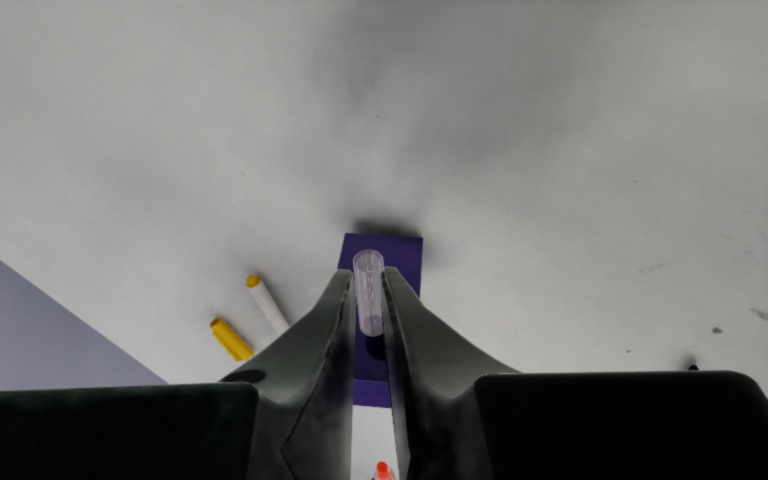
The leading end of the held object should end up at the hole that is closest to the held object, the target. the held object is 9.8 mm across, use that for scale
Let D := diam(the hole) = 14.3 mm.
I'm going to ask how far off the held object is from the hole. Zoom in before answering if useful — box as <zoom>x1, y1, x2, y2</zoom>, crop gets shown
<zoom>300, 240, 450, 390</zoom>
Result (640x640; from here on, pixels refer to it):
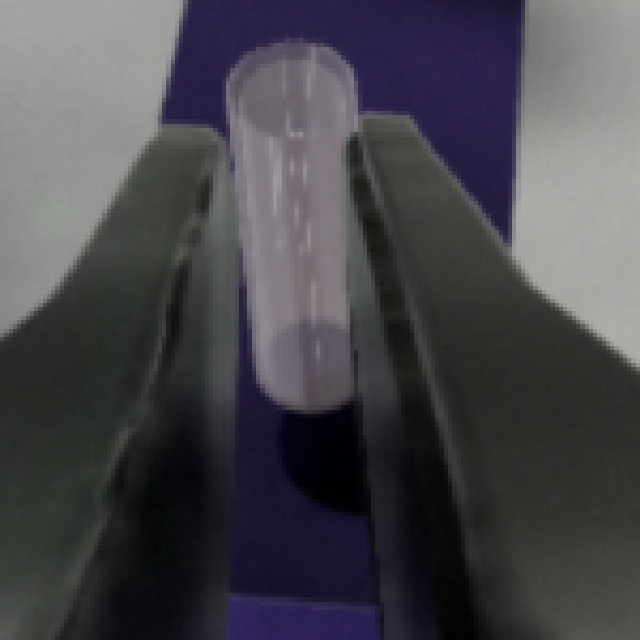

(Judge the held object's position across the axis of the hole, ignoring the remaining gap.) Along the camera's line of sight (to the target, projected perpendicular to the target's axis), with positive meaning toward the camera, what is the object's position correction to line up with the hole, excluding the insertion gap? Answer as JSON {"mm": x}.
{"mm": 4.3}

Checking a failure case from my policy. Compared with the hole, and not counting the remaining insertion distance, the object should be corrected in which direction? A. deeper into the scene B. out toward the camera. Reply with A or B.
B

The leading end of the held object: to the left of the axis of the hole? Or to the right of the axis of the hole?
Left
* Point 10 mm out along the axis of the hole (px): (361, 372)
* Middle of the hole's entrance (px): (363, 438)
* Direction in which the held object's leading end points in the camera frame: [0.03, 0.70, 0.71]
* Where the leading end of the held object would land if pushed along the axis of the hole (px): (315, 397)
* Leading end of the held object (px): (313, 362)
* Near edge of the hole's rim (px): (367, 515)
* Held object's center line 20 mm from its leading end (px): (301, 214)

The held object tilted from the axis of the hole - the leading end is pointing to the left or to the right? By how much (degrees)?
1 degree right
